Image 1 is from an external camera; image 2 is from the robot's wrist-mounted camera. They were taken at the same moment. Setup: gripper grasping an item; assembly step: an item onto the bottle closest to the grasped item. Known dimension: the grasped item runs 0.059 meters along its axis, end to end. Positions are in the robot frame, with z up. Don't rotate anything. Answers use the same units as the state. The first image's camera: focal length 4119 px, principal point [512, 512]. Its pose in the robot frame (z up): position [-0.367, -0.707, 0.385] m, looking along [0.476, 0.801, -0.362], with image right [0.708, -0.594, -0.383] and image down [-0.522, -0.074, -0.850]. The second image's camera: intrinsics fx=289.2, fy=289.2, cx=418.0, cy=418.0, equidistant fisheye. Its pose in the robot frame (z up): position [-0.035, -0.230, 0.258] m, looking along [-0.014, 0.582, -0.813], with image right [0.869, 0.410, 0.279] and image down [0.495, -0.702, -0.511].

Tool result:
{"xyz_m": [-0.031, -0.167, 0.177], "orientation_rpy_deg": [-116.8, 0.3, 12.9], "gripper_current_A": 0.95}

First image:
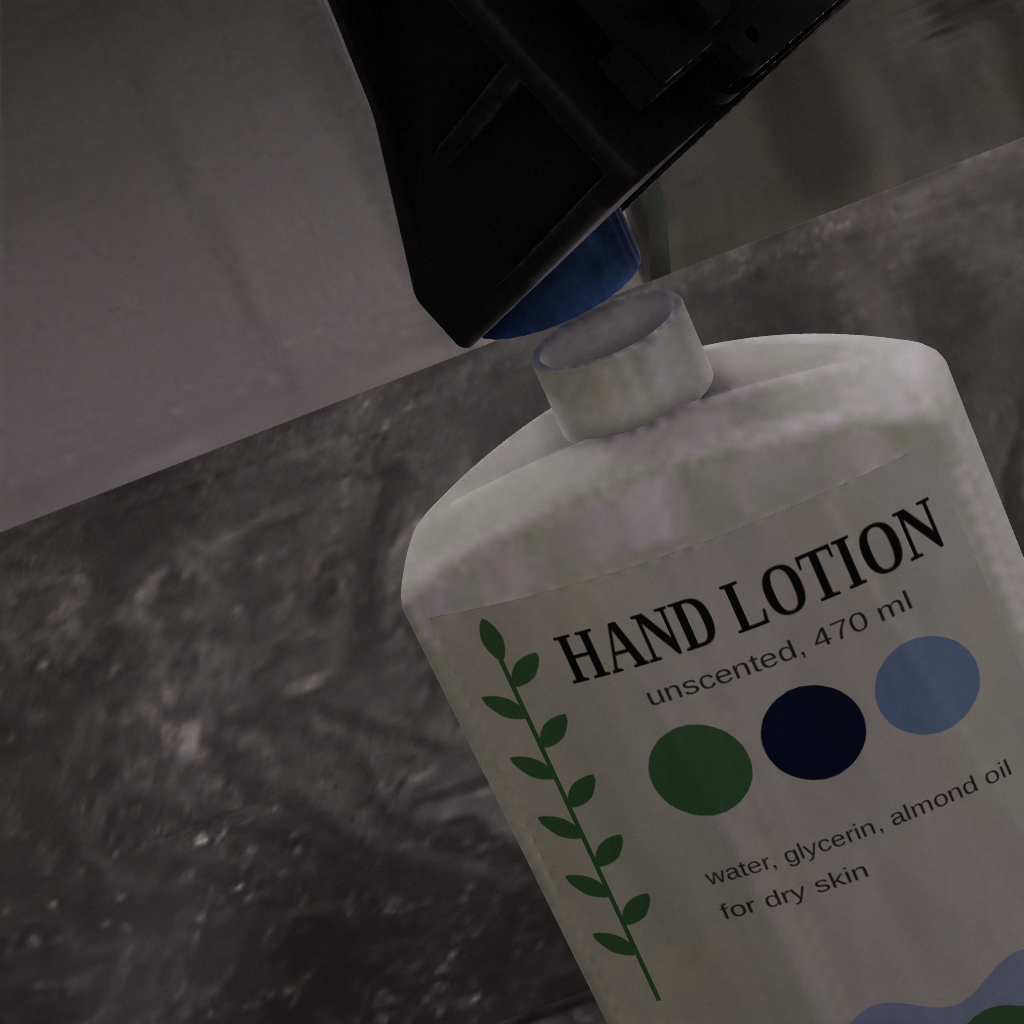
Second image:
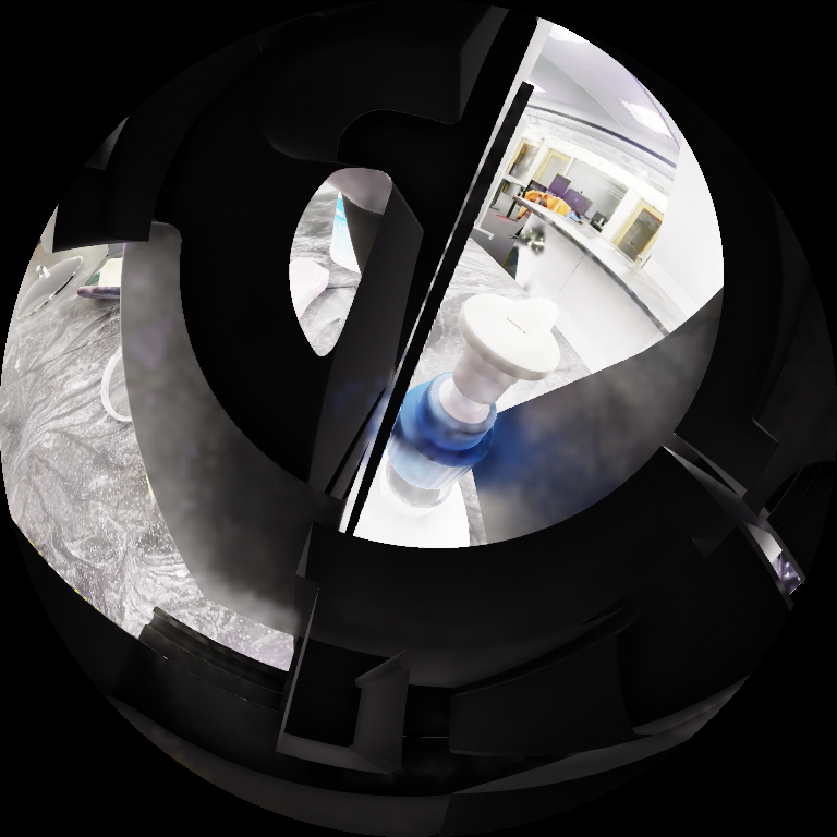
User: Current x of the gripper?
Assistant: -0.031
